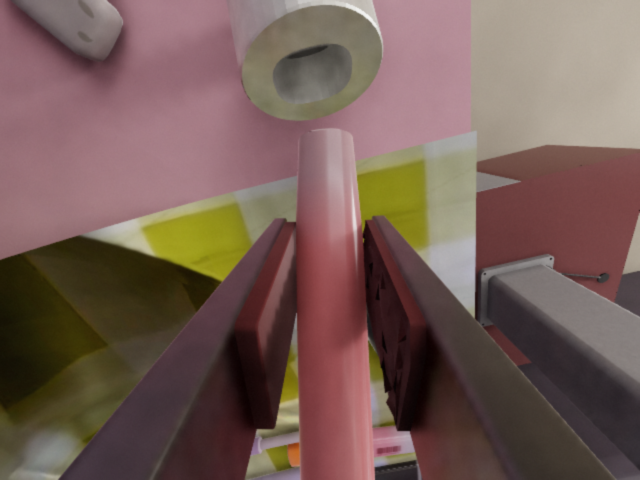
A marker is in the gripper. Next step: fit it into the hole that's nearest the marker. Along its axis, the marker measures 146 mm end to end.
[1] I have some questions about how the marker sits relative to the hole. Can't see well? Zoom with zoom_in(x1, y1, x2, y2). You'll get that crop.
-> zoom_in(130, 10, 490, 370)
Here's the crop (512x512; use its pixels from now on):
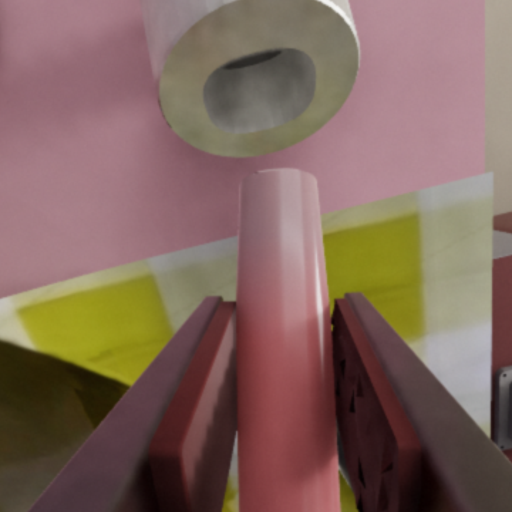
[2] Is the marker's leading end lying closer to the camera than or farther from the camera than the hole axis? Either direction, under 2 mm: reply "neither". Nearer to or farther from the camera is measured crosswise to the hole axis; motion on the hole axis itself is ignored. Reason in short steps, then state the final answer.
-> Leading end at [278, 181], hole at [260, 96]
Gap along the axis ≈ 15.1 mm
Pushed straight in, it lands at [263, 116]
Its miss has a component of 20.4 px farther from the camera
Scale that way ≈ 3.44 px/mm
Offset = 20.4 / 3.44 = 5.9 mm
Answer: farther
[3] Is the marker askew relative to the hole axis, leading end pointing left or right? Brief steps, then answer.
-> Leading end at [278, 181]
50 mm back along its center line: [286, 424]
If it were straight, that would be at [330, 419]
The difference has a component of 43.8 px left
At about 5.13 px/mm, that's 43.8 / 5.13 = 8.5 mm
Its tail end leans asin(8.5 / 50) = 10° that way, so its leading end points right
Answer: right
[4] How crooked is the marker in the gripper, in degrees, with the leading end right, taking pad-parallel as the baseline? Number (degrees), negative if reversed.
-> -1
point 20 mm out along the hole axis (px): [281, 189]
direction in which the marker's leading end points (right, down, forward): [-0.03, -0.99, 0.11]
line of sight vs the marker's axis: 62°
